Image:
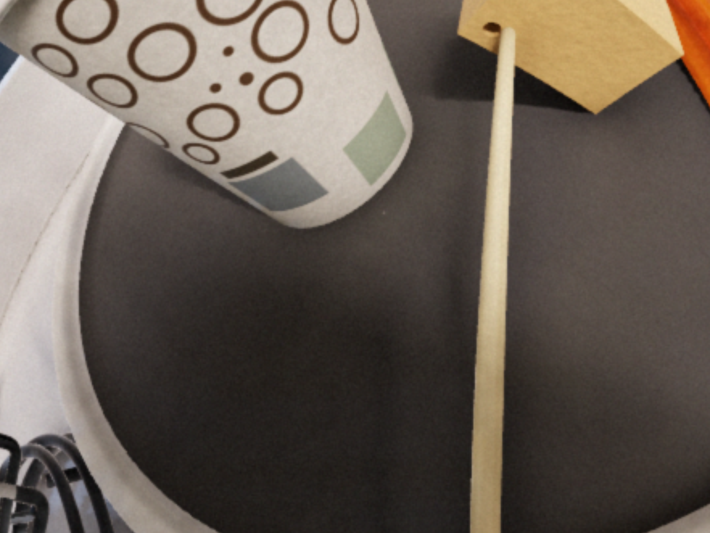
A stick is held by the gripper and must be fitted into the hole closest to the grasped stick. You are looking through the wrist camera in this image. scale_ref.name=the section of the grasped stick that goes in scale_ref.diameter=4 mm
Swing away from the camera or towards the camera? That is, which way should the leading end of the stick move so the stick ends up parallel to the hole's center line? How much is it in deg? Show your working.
If it were straight, the stick would be seen about 35° from end-on
It's seen about 37° from end-on
Its back end leans 37 - 35 = 2° away from the camera, so its leading end points towards the camera
So: away, 2°

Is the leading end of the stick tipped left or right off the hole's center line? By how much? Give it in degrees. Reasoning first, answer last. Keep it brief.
Leading end at (508, 30)
50 mm back along its center line: (498, 188)
If it were straight, that would be at (501, 183)
The difference has a component of 2.5 px left
At about 5.29 px/mm, that's 2.5 / 5.29 = 0.5 mm
Its back end leans asin(0.5 / 50) = 1° that way, so its leading end points right
So: right, 1°
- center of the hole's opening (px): (492, 29)
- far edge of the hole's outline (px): (491, 36)
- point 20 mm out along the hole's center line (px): (487, 78)

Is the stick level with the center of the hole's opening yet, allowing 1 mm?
yes
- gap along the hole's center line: 0.3 mm
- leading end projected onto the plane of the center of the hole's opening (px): (508, 29)
